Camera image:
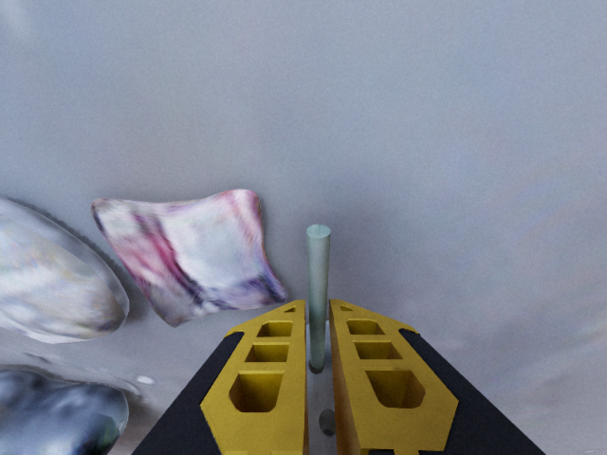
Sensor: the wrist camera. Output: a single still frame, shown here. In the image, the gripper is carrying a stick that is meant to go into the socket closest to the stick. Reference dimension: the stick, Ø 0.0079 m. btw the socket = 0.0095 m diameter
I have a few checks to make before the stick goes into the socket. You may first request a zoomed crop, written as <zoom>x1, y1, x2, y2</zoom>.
<zoom>260, 310, 360, 410</zoom>
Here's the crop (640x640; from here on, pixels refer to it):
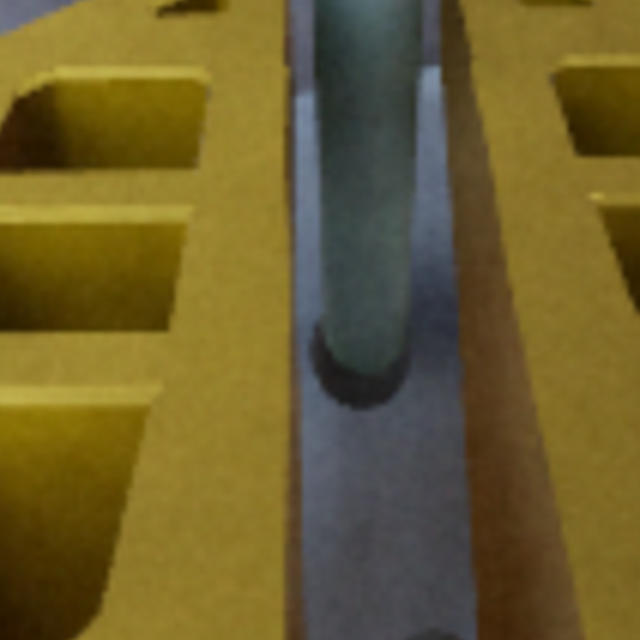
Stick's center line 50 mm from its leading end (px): (367, 20)
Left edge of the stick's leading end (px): (323, 324)
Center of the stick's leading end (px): (365, 324)
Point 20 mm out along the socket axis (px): (355, 232)
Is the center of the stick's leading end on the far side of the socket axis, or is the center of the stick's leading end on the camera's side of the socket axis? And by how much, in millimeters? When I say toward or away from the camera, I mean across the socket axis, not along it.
Far side, 2 mm
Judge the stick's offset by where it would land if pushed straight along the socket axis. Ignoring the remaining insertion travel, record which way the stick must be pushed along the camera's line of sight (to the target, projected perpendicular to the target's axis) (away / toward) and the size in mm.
Toward, 2 mm
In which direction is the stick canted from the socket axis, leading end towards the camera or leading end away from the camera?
Away
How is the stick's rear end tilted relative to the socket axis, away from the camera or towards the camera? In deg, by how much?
Towards, 4°
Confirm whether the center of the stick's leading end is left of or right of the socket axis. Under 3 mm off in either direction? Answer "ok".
ok
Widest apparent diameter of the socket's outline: 115 px
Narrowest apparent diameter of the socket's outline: 101 px
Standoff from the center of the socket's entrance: 1 mm
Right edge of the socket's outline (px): (412, 350)
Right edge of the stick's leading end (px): (407, 324)
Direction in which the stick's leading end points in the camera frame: [0.04, 0.83, 0.56]
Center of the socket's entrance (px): (360, 350)
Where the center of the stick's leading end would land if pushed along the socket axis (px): (365, 329)
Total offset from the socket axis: 2 mm
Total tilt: 4°
